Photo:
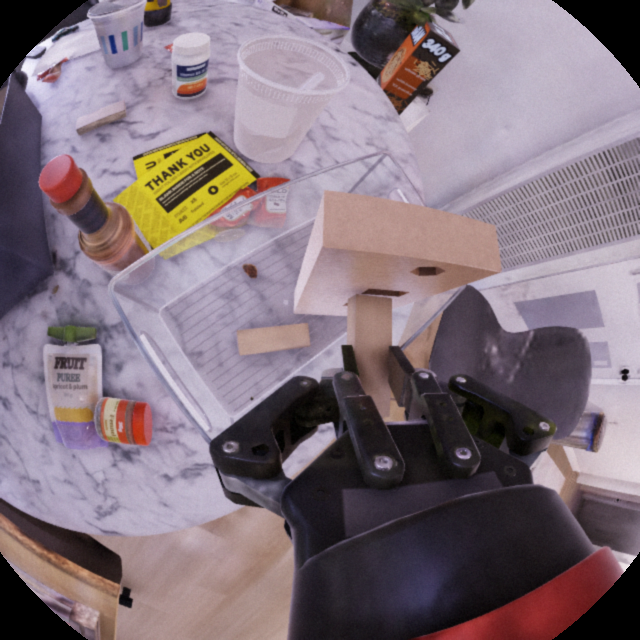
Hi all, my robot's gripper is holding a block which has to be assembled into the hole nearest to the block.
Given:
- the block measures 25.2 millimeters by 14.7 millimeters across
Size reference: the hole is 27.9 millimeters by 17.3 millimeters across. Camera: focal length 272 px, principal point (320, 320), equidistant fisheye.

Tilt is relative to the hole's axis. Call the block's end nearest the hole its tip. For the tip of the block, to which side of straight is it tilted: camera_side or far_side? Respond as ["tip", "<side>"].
["tip", "far_side"]
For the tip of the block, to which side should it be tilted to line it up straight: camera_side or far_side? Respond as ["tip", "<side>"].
["tip", "camera_side"]
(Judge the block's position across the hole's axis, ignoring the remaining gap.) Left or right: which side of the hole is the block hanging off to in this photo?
left
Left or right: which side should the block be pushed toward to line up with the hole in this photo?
right
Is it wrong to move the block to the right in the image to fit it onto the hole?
No
